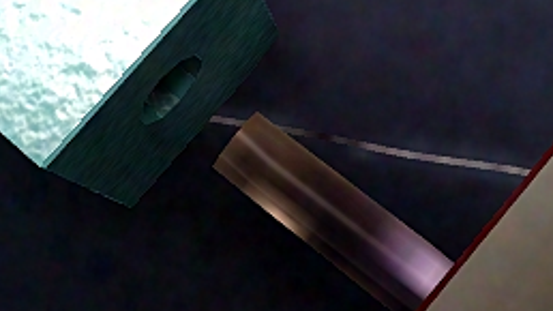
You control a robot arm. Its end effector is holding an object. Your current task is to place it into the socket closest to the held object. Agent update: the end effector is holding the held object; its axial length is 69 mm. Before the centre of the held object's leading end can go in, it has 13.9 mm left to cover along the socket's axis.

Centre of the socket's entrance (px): (171, 90)
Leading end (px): (235, 140)
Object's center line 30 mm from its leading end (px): (398, 268)
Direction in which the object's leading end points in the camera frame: [-0.79, -0.62, 0.01]
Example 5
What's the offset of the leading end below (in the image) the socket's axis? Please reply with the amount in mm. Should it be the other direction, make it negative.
-0.4
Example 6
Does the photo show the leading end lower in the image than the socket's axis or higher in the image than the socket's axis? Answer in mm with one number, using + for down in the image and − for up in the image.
-0.4
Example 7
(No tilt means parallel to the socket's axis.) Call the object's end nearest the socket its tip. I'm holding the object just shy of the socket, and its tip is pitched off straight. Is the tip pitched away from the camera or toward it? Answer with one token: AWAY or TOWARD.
TOWARD
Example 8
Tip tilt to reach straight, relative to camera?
9° away from the camera.
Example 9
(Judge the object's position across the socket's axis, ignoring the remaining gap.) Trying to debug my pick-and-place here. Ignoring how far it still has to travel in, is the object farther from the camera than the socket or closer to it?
Closer
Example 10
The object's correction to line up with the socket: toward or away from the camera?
Away
